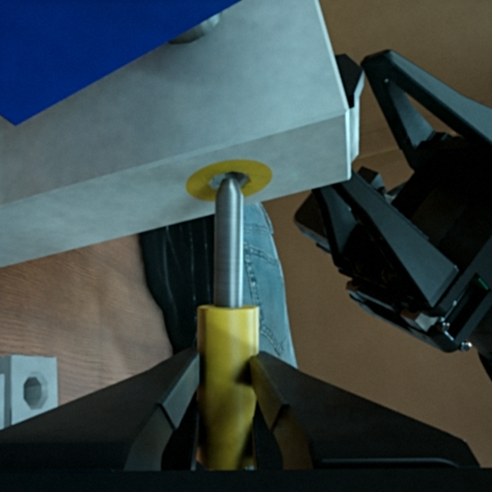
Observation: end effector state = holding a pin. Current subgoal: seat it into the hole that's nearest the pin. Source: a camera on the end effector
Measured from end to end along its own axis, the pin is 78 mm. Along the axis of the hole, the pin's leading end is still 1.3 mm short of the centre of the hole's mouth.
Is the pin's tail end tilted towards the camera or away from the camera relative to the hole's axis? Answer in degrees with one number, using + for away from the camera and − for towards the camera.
15
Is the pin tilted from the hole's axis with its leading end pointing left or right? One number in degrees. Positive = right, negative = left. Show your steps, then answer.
Leading end at [229, 179]
50 mm back along its center line: [228, 356]
If it were straight, that would be at [260, 356]
The difference has a component of 33.1 px left
At about 3.77 px/mm, that's 33.1 / 3.77 = 8.8 mm
Its tail end leans asin(8.8 / 50) = 10° that way, so its leading end points right
Final answer: 10
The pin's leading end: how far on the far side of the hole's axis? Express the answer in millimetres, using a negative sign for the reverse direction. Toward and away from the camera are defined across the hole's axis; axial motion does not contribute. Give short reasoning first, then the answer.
Leading end at [229, 179], hole at [229, 182]
Gap along the axis ≈ 1.3 mm
Pushed straight in, it lands at [228, 174]
Its miss has a component of 7.2 px towards the camera
Scale that way ≈ 1.57 px/mm
Offset = 7.2 / 1.57 = 4.6 mm
Final answer: -4.6
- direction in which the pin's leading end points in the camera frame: [0.00, -1.00, 0.05]
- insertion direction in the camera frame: [-0.17, -0.94, 0.31]
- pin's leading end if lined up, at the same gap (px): [230, 186]
